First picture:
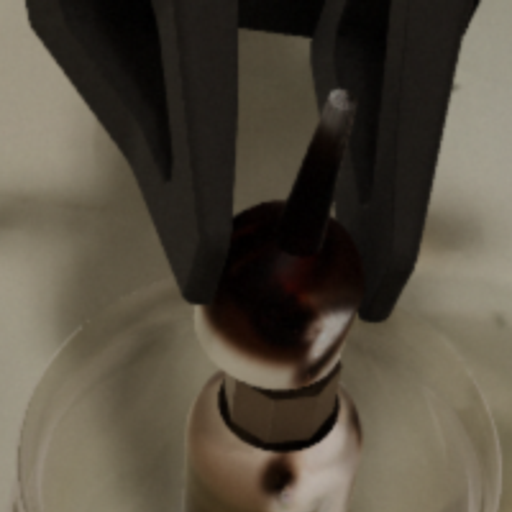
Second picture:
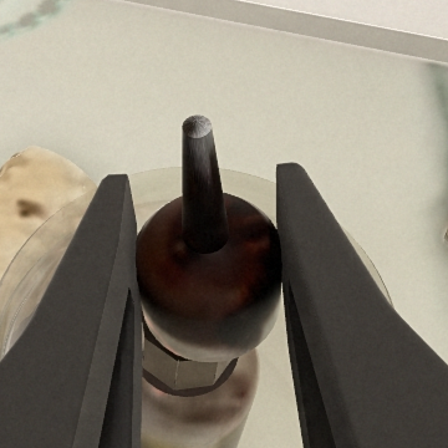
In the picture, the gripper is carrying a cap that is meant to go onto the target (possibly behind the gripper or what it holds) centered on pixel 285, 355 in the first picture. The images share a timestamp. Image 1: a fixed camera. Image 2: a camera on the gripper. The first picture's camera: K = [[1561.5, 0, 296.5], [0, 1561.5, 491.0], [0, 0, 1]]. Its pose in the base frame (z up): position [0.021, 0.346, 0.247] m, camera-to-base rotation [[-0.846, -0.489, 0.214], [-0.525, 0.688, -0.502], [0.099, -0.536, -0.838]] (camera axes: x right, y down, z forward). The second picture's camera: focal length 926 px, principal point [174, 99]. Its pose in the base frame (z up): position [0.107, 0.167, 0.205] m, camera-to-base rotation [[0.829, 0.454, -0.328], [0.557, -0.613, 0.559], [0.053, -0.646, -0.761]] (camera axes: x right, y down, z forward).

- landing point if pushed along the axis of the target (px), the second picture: [208, 314]
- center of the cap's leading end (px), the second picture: [211, 300]
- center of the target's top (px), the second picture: [190, 313]
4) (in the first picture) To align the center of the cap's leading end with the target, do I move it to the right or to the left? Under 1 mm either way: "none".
right
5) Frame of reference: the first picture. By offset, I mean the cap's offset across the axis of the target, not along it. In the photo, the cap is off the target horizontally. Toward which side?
The left side
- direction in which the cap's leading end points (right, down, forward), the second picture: [0.07, 0.63, 0.77]
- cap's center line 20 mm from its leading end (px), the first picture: [300, 233]
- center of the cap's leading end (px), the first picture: [267, 333]
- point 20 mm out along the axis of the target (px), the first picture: [299, 258]
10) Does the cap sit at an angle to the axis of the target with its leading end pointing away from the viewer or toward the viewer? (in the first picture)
toward
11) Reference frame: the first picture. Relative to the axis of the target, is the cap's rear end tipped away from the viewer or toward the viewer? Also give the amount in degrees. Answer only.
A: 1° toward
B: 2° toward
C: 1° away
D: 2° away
D
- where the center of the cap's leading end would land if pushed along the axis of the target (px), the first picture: [264, 353]
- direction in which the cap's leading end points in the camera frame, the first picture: [-0.22, 0.54, 0.81]
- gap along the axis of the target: 4.4 mm
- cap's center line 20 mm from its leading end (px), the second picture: [205, 229]
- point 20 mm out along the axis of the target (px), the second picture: [200, 243]
